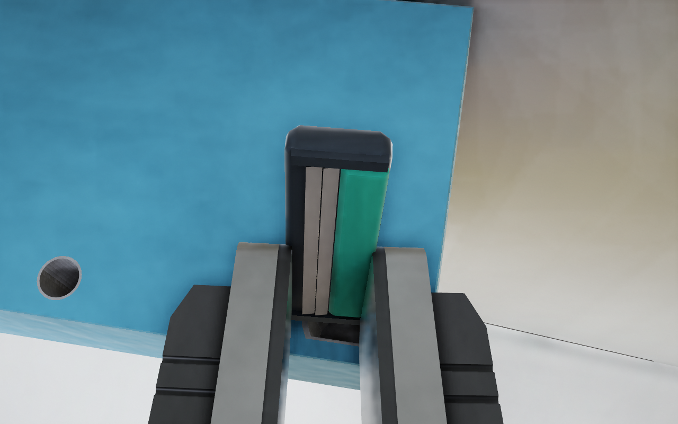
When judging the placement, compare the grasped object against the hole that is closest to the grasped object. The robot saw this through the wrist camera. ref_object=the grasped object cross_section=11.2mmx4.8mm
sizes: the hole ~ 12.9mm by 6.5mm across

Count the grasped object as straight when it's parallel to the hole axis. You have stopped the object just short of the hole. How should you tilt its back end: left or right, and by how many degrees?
Left, 11°

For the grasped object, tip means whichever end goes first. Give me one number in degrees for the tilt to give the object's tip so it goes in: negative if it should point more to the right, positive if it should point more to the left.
-11°

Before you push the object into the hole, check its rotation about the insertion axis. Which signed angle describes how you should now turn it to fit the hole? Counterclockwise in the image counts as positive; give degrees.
-7°

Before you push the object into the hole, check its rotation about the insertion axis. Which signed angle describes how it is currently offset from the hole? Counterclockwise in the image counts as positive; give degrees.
+7°

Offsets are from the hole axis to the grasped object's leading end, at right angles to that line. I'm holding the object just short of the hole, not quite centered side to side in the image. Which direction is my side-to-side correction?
Rightward.

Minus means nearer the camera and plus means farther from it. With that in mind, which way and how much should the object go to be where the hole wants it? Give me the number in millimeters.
-1.6 mm

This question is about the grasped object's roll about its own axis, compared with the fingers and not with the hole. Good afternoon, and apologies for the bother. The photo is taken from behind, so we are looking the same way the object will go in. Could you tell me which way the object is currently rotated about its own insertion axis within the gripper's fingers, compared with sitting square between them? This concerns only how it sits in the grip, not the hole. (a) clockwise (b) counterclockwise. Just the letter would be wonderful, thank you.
a

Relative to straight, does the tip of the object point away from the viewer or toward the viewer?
toward

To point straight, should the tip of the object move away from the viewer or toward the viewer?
away

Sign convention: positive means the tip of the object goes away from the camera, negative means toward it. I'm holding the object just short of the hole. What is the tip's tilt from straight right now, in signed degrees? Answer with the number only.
-8
